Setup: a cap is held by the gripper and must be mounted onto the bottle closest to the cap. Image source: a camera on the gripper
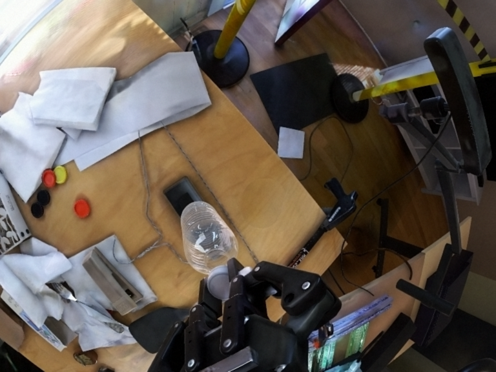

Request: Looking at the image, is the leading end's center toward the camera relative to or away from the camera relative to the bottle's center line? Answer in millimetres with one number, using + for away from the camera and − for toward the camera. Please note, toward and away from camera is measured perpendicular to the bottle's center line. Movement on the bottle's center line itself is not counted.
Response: 2
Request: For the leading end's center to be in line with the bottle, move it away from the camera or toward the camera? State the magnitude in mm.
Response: toward, 2 mm
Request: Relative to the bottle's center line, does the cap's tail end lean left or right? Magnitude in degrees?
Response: left, 14 degrees
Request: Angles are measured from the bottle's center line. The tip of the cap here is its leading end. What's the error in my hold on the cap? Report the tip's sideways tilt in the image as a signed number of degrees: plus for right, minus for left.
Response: 14°
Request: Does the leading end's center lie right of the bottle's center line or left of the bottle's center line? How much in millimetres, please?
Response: left, 1 mm
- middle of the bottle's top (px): (217, 261)
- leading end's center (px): (224, 279)
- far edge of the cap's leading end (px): (230, 293)
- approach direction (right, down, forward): [-0.31, -0.11, 0.95]
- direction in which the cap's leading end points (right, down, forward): [-0.04, -0.05, 1.00]
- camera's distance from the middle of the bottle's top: 23.1 cm
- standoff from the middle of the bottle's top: 34 mm
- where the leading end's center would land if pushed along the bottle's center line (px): (217, 263)
